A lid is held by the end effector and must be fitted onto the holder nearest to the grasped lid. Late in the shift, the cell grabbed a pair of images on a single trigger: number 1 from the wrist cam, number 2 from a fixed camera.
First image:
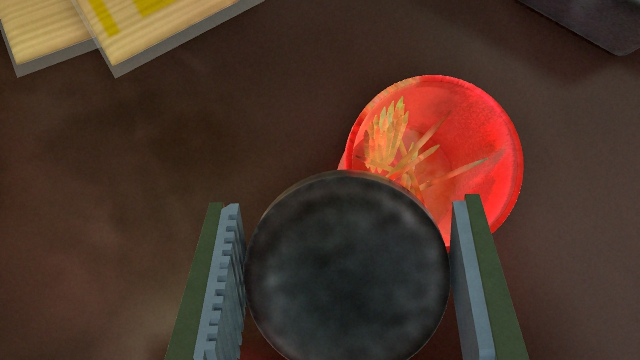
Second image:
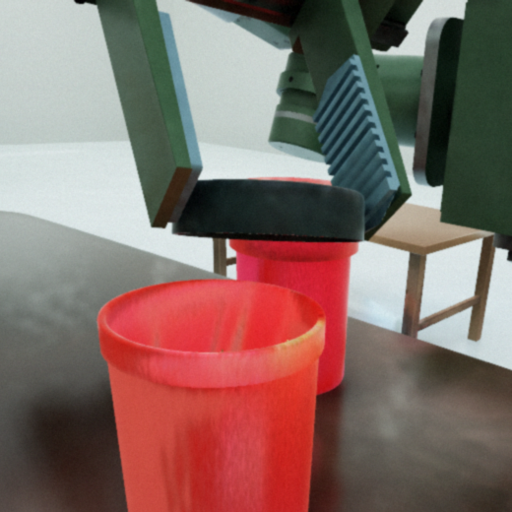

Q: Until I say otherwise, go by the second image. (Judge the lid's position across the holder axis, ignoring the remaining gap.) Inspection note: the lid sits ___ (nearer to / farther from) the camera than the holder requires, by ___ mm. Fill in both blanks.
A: Farther from, 36.4 mm
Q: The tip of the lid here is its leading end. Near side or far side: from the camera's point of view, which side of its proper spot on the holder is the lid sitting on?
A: Far side
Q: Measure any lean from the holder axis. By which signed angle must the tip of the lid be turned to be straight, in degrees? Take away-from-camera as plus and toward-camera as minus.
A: +15°
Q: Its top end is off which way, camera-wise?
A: Away from the camera.
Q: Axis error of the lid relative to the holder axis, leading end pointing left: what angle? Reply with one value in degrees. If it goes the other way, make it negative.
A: +1
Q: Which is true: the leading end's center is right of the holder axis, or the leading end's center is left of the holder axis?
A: right
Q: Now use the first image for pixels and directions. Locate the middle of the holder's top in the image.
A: (435, 162)
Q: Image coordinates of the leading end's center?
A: (347, 267)
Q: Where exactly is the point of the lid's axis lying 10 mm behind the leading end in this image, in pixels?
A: (346, 278)
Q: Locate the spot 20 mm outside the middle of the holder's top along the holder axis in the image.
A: (452, 153)
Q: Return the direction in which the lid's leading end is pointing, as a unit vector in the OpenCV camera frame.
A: [0.05, -0.14, 0.99]
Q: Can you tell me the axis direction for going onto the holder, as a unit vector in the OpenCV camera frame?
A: [-0.06, 0.10, 0.99]
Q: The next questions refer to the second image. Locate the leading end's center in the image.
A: (269, 238)
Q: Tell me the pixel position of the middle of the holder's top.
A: (215, 310)
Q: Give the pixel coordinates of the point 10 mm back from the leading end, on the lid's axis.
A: (270, 200)
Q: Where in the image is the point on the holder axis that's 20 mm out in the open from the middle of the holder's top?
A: (212, 222)
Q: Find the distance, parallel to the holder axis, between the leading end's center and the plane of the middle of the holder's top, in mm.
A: 8.4 mm
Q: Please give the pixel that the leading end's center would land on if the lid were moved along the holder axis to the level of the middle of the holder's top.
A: (269, 267)
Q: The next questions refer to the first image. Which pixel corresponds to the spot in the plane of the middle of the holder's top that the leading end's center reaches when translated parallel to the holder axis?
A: (344, 267)
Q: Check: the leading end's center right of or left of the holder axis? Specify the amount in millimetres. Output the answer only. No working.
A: 25.8 mm left
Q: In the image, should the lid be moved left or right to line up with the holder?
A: Right
